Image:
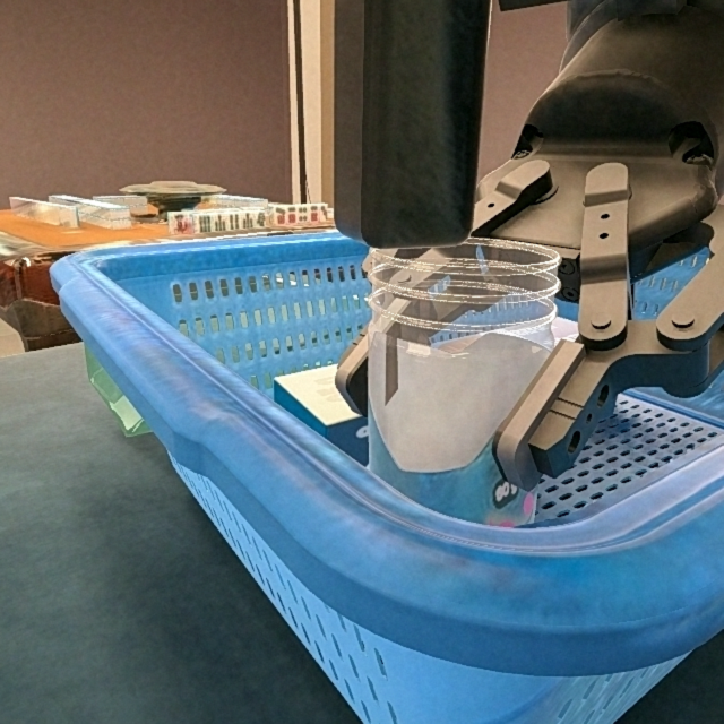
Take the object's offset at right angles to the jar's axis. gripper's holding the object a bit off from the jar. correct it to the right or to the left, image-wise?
to the right
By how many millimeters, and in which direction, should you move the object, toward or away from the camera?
3 mm away from the camera
